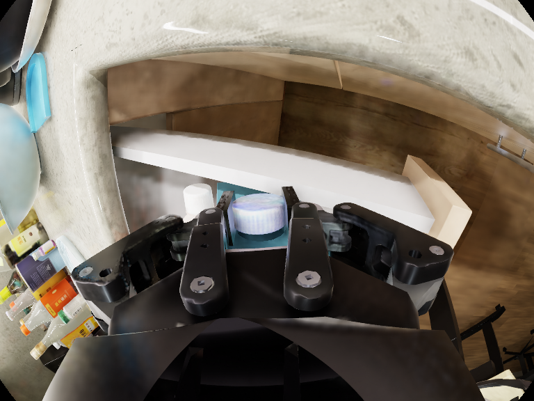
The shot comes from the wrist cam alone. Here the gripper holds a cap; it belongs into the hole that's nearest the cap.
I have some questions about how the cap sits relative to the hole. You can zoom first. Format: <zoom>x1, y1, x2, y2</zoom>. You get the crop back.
<zoom>200, 180, 310, 290</zoom>
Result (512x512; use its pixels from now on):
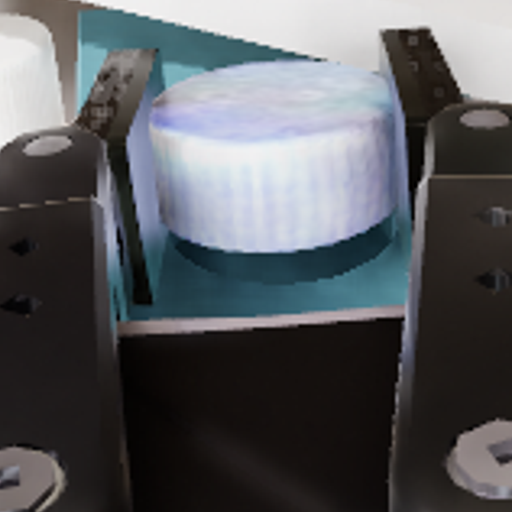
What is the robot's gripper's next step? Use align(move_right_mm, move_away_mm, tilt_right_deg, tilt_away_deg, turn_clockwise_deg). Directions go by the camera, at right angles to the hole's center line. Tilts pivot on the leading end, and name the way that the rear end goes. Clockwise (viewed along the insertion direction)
align(0.4, 10.3, 3, -7, 0)
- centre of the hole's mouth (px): (282, 213)
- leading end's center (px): (278, 196)
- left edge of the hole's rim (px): (164, 215)
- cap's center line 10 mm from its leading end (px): (273, 126)
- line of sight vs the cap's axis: 65°
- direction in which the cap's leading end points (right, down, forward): [0.06, 0.94, 0.33]
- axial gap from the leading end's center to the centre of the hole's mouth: 9.4 mm
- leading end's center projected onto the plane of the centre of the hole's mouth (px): (280, 253)
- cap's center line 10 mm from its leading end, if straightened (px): (277, 130)
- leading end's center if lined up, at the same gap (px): (280, 157)
